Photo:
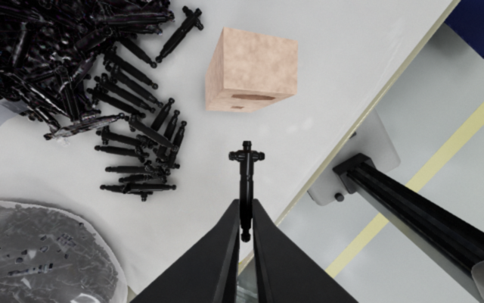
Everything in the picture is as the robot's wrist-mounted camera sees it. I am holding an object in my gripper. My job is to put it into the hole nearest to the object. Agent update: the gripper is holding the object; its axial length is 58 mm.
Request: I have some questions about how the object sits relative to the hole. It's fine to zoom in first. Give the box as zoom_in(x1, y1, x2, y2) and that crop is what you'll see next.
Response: zoom_in(140, 30, 400, 290)
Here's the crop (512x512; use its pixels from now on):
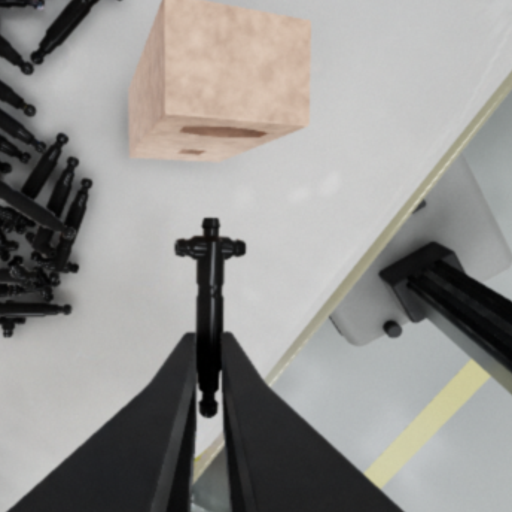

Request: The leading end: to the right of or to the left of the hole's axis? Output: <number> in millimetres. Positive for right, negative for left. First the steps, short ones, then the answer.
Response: Leading end at (211, 218), hole at (224, 132)
Gap along the axis ≈ 25.2 mm
Pushed straight in, it lands at (211, 132)
Its miss has a component of 12.7 px left
Scale that way ≈ 3.4 px/mm
Offset = 12.7 / 3.4 = 3.7 mm
Answer: -3.7

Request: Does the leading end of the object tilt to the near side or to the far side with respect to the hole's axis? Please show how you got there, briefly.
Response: Leading end at (211, 218)
50 mm back along its center line: (208, 387)
If it were straight, that would be at (210, 383)
The difference has a component of 5.0 px to the near side
At about 1.48 px/mm, that's 5.0 / 1.48 = 3.4 mm
Its back end leans asin(3.4 / 50) = 4° that way, so its leading end points to the far side
Answer: far side
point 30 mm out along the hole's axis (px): (223, 234)
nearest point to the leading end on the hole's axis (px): (223, 218)
